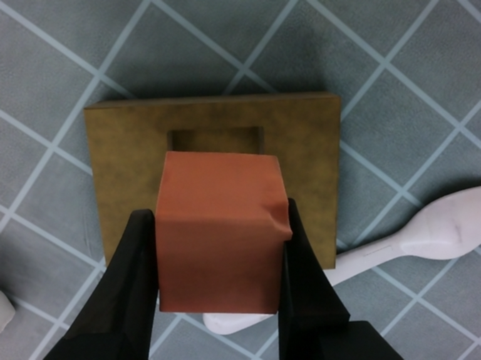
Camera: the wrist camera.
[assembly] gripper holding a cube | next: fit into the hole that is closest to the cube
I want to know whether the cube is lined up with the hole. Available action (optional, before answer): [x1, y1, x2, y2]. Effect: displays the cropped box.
[100, 70, 350, 320]
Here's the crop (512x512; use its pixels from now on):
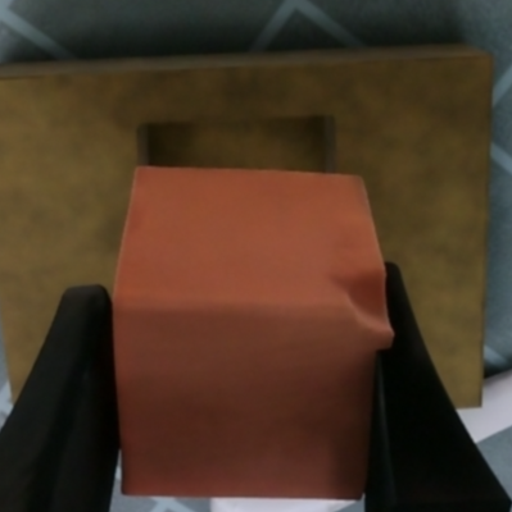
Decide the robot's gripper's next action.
Swing the cube's tail end 15° towards the camera, pivoting on its leading end. Turn it 6° counterclockwise, as seen from its tail end. Then push it straight in.
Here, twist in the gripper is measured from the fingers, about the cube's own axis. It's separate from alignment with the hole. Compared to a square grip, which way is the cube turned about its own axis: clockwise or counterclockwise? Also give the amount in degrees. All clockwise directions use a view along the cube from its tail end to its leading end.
clockwise, 6°
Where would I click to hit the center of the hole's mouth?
(239, 214)
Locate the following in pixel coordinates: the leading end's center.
(240, 260)
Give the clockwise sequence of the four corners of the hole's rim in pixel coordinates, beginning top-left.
(130, 123), (335, 114), (339, 298), (147, 309)
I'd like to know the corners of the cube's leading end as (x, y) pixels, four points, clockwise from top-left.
(129, 161), (362, 173), (336, 346), (131, 339)
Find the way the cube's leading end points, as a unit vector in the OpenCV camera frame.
[-0.05, -0.54, 0.84]
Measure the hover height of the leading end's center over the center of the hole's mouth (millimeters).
26.6 mm
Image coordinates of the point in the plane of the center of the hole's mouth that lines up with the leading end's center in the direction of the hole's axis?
(239, 215)
